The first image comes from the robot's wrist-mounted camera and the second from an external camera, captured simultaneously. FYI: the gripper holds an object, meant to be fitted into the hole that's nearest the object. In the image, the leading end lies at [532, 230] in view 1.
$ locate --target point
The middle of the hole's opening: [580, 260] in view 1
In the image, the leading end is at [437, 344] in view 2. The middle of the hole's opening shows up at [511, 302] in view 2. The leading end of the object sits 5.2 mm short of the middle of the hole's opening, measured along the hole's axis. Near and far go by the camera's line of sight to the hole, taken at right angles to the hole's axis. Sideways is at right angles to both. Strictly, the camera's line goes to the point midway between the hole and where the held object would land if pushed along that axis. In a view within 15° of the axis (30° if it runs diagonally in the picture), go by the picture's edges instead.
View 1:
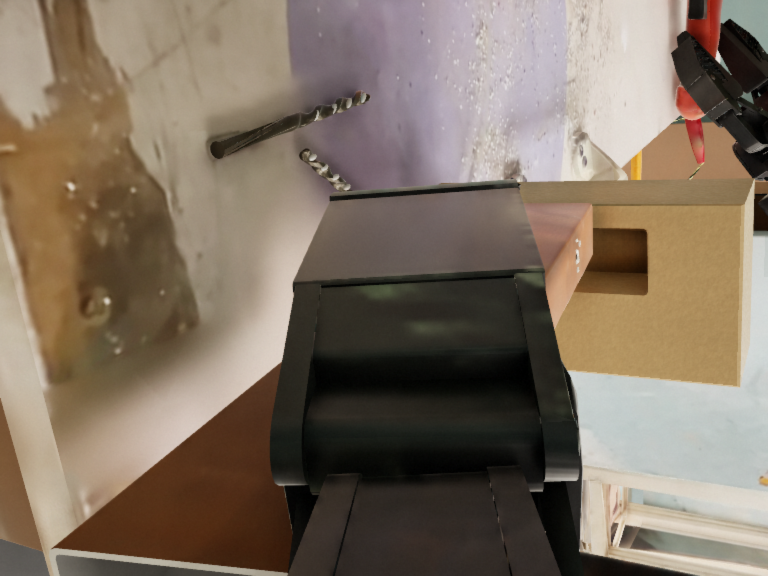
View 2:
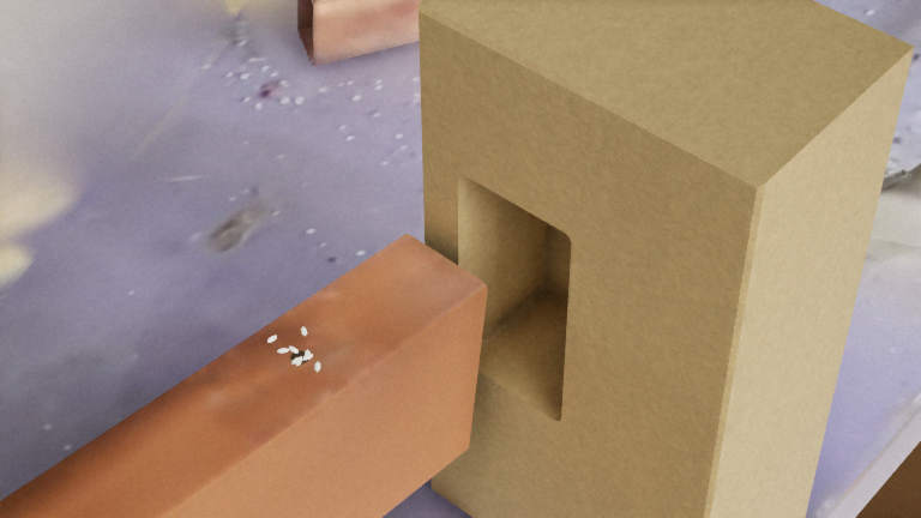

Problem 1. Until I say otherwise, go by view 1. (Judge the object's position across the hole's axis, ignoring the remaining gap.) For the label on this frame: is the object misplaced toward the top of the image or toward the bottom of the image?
Top
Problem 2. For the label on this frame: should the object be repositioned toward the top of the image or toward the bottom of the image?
Bottom
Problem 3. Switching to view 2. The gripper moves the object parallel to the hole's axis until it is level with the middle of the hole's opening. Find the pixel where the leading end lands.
[457, 328]
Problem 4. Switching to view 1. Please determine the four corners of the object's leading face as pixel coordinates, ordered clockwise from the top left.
[473, 203], [592, 203], [592, 257], [476, 255]
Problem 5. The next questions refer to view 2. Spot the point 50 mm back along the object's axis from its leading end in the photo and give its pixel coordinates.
[221, 502]
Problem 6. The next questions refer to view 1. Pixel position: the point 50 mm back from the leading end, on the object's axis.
[495, 273]
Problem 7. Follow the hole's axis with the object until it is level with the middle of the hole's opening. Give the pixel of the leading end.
[536, 226]
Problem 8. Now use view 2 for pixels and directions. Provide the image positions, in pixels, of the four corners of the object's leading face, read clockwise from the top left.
[404, 231], [488, 284], [468, 451], [392, 398]
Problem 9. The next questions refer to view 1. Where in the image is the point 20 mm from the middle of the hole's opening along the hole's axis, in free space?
[563, 278]
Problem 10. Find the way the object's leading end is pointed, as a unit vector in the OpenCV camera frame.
[0.37, -0.31, 0.88]
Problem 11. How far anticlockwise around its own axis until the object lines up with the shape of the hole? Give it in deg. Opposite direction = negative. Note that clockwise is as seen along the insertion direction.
1
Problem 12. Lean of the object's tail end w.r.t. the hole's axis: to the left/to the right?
Right
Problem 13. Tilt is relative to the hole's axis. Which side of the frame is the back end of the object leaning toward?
Right
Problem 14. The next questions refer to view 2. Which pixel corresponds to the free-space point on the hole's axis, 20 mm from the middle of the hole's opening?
[430, 372]
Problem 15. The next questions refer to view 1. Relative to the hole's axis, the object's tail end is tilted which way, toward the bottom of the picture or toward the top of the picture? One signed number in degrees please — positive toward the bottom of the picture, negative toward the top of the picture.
-1
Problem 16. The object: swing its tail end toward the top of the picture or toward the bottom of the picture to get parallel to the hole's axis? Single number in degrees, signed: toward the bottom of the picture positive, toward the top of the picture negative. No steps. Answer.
1
